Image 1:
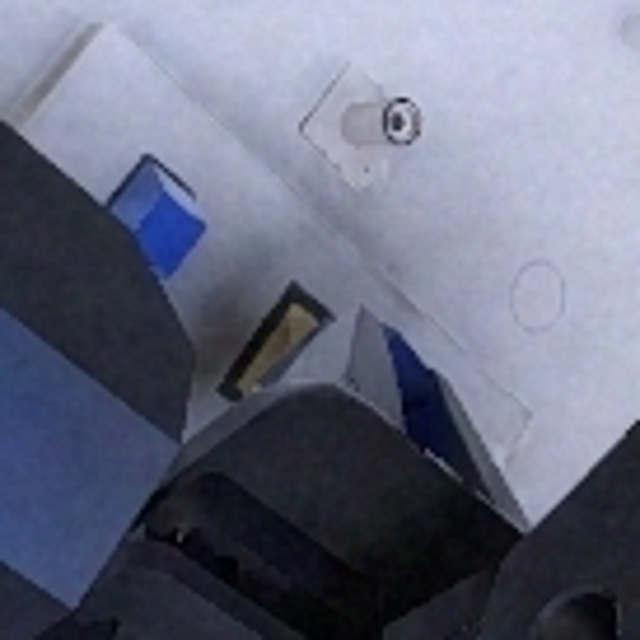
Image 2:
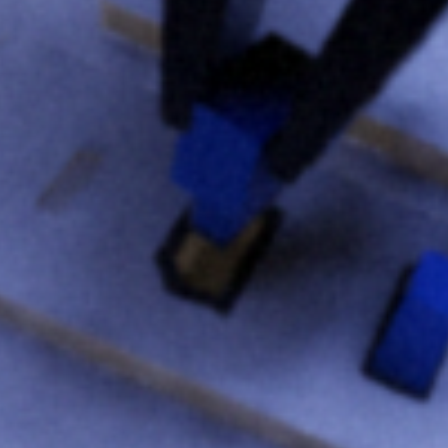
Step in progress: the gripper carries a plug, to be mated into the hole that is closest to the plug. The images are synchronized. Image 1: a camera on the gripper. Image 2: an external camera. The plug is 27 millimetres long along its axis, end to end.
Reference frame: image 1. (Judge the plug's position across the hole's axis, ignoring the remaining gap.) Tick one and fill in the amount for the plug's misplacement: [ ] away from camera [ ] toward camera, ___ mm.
Toward camera, 1.6 mm
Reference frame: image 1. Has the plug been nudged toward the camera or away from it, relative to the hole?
Toward it
